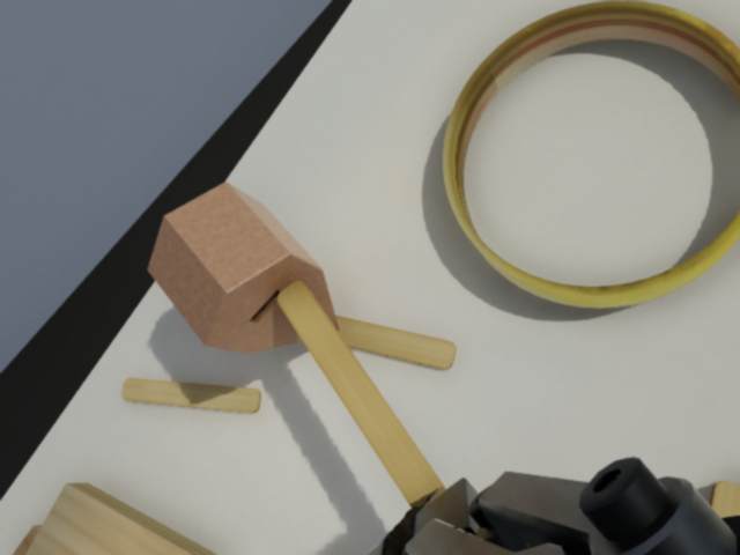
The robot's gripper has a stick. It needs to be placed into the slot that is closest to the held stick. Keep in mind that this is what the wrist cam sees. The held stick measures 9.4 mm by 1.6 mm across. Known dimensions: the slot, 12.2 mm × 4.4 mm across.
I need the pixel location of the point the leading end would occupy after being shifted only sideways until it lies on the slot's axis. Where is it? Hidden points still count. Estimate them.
(268, 309)

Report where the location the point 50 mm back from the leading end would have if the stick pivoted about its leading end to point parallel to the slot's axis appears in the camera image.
(401, 417)

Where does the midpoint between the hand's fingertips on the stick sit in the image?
(436, 504)

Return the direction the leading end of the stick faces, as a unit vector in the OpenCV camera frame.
[-0.54, -0.72, 0.44]

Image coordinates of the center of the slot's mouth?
(266, 307)

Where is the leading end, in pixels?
(288, 288)

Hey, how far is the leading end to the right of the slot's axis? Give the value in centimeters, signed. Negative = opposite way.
+0.81

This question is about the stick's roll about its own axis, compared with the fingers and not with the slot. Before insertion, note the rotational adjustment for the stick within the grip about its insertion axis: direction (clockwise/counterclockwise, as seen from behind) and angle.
Counterclockwise, 9°

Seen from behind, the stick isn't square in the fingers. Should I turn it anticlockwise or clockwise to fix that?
anticlockwise

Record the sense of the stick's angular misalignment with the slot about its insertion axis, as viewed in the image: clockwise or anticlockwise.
clockwise

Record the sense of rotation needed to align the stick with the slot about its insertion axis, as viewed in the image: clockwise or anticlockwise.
anticlockwise

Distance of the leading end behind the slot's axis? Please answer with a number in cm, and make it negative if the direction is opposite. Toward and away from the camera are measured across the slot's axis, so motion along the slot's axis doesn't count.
-0.19

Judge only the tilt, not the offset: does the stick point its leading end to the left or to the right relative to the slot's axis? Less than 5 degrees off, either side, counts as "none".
Right

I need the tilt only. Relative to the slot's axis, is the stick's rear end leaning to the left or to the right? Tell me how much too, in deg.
Left, 6 degrees

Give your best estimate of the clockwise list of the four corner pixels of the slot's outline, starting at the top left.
(276, 290), (284, 293), (256, 323), (248, 321)

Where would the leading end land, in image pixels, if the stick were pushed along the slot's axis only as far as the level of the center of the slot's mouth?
(286, 286)
